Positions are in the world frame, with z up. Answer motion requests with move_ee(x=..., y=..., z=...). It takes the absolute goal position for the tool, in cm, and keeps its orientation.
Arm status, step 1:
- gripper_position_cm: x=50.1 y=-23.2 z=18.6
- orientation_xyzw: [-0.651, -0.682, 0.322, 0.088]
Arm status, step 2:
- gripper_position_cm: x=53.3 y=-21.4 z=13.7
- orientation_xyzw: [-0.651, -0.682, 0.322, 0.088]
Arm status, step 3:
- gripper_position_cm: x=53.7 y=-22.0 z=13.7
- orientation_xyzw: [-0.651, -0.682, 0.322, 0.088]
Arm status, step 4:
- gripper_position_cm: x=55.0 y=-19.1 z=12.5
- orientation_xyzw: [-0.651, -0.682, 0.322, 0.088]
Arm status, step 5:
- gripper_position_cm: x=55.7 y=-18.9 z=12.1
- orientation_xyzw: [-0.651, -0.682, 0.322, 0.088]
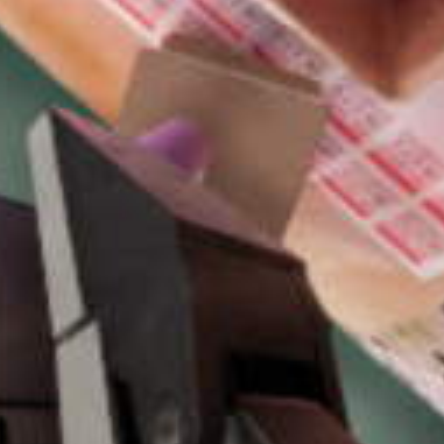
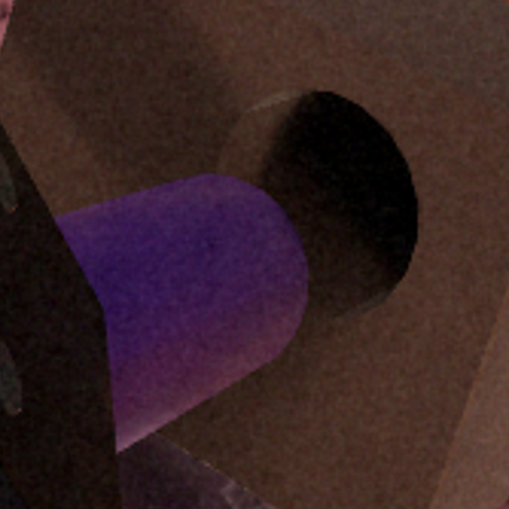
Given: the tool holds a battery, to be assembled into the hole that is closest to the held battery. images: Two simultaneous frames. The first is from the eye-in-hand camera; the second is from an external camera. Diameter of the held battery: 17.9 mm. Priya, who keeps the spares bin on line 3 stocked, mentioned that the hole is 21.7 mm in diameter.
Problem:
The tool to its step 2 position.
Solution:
move_ee(x=53.3, y=-21.4, z=13.7)
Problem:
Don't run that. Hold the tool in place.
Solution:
move_ee(x=55.7, y=-18.9, z=12.1)
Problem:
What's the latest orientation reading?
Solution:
[-0.651, -0.682, 0.322, 0.088]
